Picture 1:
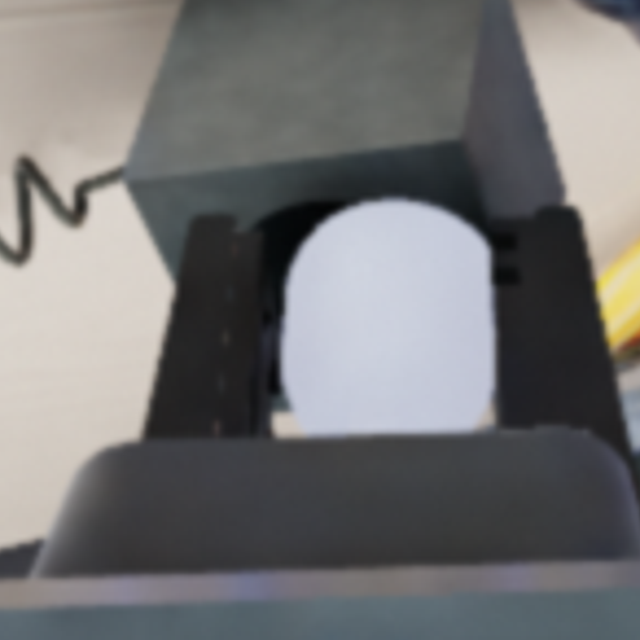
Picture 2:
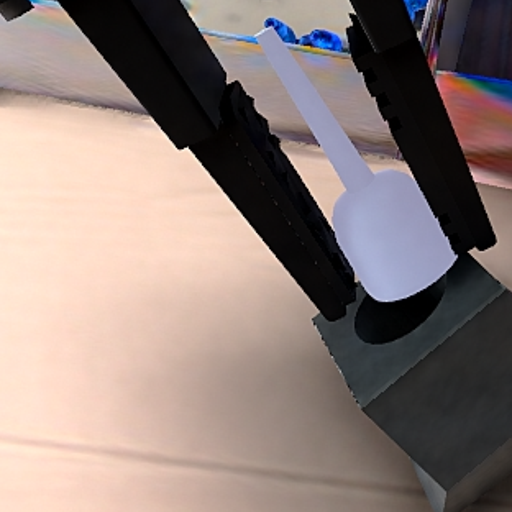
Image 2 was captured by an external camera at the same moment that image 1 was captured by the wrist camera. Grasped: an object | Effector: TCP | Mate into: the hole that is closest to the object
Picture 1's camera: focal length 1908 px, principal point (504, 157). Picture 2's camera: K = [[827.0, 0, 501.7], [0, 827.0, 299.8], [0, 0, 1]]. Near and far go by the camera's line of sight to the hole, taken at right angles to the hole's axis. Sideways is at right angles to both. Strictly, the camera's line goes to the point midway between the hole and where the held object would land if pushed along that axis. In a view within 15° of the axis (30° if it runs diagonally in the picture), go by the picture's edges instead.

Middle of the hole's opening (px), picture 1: (342, 281)
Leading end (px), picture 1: (397, 286)
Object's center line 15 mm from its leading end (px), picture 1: (385, 402)
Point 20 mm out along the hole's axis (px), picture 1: (304, 462)
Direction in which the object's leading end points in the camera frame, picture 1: [0.01, -0.55, 0.84]
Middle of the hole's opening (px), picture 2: (399, 300)
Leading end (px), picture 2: (414, 268)
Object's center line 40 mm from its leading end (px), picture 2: (283, 61)
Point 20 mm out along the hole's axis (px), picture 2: (330, 220)
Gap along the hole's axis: 0.25 cm
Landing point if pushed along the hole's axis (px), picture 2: (422, 277)
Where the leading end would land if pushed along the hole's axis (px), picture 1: (401, 265)

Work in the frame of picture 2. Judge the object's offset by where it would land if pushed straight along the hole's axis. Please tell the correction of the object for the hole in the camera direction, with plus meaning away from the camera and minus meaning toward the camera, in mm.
-1.1 mm

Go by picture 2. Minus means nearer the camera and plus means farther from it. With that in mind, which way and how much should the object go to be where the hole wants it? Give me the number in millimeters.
-1.1 mm

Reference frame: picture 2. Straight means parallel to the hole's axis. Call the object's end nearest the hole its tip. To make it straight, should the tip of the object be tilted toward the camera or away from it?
The tip should be tilted 7° away from the camera.

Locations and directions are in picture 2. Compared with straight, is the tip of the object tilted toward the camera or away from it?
The tip is tilted 7° toward the camera.

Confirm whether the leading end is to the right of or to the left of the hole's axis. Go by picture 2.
Right

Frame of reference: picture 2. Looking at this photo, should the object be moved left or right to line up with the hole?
It should be moved left.

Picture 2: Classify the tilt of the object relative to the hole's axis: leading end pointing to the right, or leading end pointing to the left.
Left

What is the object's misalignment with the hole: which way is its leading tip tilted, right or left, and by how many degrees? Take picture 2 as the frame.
Left, 6 degrees

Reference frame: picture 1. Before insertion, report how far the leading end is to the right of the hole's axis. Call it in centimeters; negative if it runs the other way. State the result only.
0.47
